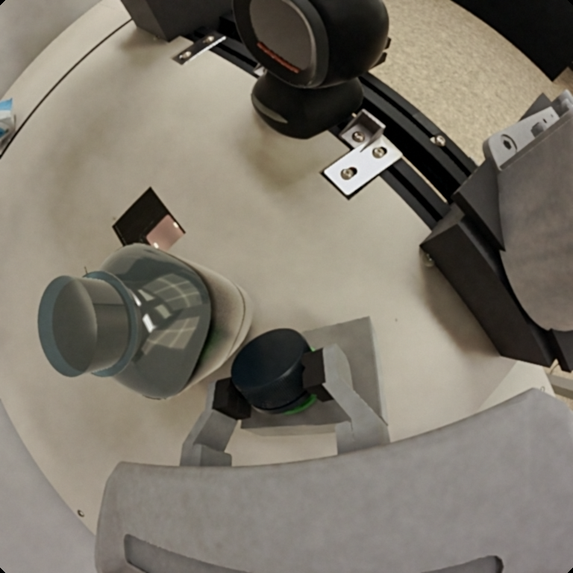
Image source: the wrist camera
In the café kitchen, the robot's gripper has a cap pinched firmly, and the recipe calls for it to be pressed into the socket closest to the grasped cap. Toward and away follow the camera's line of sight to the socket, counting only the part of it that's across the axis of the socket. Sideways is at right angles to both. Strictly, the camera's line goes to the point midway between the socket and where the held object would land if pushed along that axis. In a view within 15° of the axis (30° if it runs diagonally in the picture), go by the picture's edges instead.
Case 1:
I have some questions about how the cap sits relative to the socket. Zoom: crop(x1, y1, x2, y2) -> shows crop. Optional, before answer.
crop(210, 340, 410, 540)
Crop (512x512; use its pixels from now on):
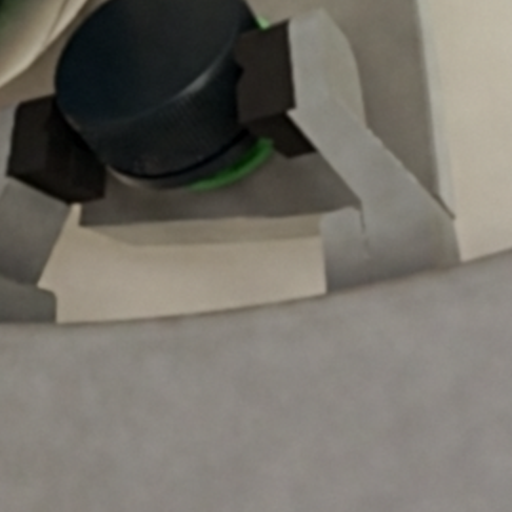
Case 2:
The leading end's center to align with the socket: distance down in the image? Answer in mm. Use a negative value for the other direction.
-3.6
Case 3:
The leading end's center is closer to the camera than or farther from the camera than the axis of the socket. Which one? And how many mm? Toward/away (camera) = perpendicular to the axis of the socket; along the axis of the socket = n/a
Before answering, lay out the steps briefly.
Leading end at x=189, y=105, socket at x=205, y=96
Gap along the axis ≈ 30.0 mm
Pushed straight in, it lands at x=248, y=149
Its miss has a component of 67.2 px closer to the camera
Scale that way ≈ 3.67 px/mm
Offset = 67.2 / 3.67 = 18.3 mm
=> closer, 18.3 mm
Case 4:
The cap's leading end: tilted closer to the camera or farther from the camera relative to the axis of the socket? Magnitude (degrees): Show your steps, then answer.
If it were straight, the cap would be seen about 34° from end-on
It's seen about 49° from end-on
Its rear end leans 49 - 34 = 15° farther from the camera, so its leading end points closer to the camera
=> closer, 15°
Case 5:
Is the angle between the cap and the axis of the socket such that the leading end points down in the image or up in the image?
down
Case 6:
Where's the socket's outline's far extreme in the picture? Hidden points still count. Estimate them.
x=150, y=53
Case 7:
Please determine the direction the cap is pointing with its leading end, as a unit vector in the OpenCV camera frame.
[0.43, 0.80, 0.41]
